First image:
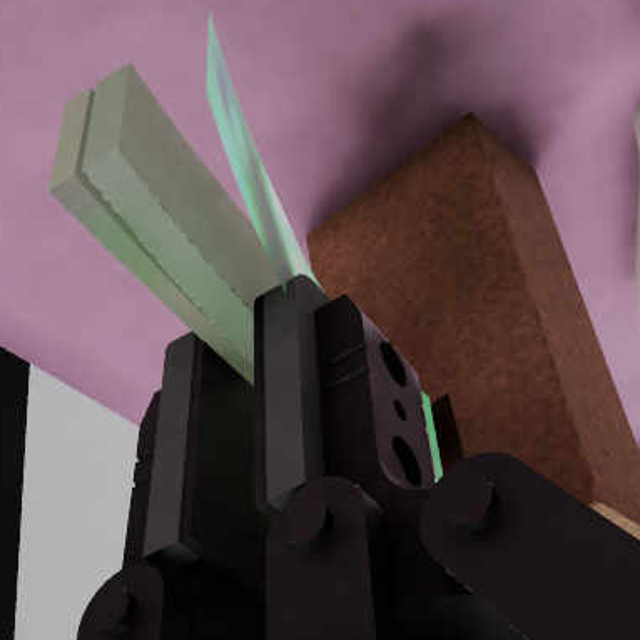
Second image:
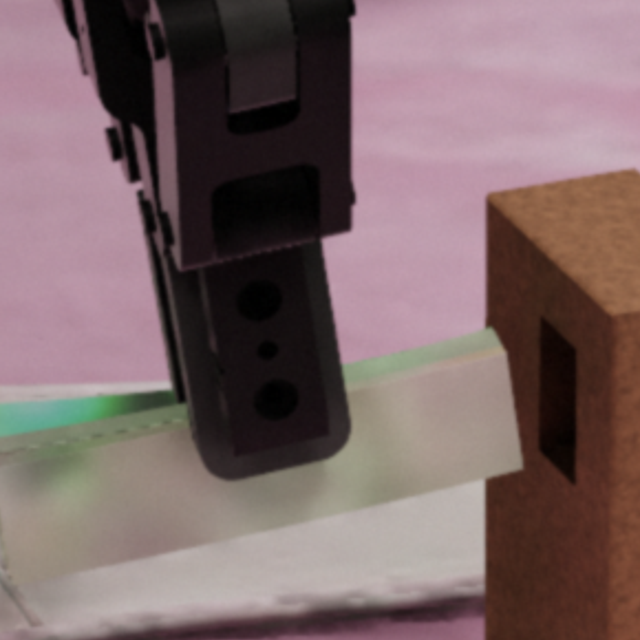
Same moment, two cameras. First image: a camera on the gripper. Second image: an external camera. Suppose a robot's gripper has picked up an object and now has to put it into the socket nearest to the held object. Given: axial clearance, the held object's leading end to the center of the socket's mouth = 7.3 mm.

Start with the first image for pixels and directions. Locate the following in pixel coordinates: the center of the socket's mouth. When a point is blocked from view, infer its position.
[431, 463]
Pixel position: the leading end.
[411, 451]
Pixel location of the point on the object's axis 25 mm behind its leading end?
[328, 365]
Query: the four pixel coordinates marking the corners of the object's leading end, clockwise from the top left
[381, 420], [429, 397], [445, 485], [392, 509]
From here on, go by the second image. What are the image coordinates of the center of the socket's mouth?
[557, 400]
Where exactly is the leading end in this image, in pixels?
[508, 397]
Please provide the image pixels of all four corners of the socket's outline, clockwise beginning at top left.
[539, 314], [576, 349], [575, 486], [538, 449]
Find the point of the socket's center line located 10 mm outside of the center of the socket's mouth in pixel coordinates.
[494, 411]
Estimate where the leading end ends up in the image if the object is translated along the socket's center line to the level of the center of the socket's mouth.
[553, 389]
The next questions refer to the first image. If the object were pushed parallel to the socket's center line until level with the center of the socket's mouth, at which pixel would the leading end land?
[438, 465]
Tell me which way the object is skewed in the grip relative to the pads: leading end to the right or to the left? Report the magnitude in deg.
Left, 1 degree
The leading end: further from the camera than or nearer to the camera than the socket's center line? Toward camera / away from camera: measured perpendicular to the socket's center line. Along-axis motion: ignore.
Nearer
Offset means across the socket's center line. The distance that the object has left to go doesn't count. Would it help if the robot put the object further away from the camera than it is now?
Yes
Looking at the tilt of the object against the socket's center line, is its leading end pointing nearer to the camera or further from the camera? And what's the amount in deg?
Further, 1 degree
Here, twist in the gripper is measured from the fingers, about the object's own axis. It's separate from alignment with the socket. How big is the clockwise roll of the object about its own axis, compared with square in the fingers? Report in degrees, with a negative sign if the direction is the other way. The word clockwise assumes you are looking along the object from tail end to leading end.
-1
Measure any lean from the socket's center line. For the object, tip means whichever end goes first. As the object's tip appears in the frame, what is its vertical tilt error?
Tip tilted down
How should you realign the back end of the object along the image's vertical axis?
Tilt it down
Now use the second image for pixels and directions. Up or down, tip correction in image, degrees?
Down 2°
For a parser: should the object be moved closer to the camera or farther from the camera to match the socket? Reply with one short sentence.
It should be moved closer to the camera.
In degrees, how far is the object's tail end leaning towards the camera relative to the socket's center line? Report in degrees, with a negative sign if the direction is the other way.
-13
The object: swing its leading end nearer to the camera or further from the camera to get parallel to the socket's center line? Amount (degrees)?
Further, 13 degrees
